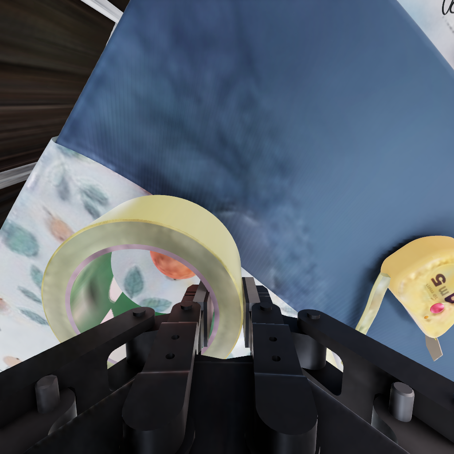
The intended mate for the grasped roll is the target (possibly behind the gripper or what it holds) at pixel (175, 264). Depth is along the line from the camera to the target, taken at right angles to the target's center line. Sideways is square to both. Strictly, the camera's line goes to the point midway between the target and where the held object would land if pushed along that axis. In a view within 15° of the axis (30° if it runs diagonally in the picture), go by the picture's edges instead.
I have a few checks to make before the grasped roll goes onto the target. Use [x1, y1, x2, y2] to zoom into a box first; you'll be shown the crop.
[20, 140, 280, 400]
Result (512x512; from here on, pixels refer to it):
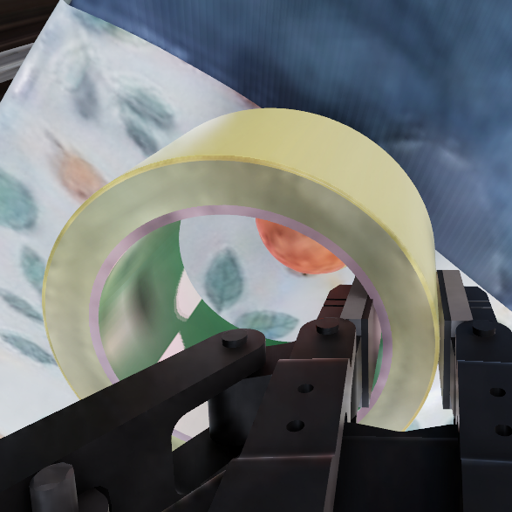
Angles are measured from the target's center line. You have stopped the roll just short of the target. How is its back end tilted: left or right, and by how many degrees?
Left, 2°
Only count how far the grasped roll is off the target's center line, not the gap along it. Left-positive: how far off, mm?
5 mm
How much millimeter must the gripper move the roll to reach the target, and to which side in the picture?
5 mm to the right
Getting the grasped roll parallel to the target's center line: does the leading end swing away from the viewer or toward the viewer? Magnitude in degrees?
toward, 5°
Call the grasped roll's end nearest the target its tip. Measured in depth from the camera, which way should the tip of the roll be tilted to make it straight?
Toward the camera
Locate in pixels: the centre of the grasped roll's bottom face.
[285, 254]
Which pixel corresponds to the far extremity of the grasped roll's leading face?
[242, 364]
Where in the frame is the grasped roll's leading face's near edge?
[337, 120]
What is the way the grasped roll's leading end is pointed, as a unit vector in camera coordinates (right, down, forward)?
[0.02, -0.34, 0.94]
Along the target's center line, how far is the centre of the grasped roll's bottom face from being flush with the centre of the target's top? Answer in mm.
6 mm
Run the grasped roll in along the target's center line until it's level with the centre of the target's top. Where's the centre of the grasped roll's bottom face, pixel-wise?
[290, 243]
